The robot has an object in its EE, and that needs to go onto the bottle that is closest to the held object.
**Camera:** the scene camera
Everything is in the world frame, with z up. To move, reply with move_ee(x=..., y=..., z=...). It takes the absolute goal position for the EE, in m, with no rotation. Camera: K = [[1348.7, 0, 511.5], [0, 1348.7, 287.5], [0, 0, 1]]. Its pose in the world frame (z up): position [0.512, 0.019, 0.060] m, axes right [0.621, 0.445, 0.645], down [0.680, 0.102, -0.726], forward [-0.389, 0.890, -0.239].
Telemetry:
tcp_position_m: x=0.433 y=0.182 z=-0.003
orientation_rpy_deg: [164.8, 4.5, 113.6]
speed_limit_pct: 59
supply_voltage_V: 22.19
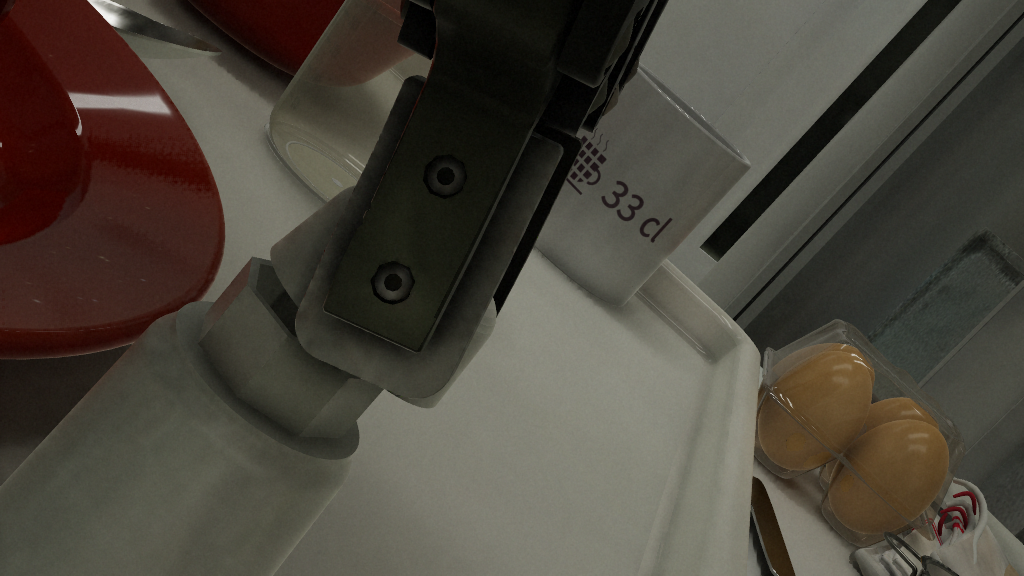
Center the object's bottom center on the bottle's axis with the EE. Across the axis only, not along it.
move_ee(x=0.429, y=0.180, z=-0.003)
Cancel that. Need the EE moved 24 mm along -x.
move_ee(x=0.409, y=0.182, z=-0.003)
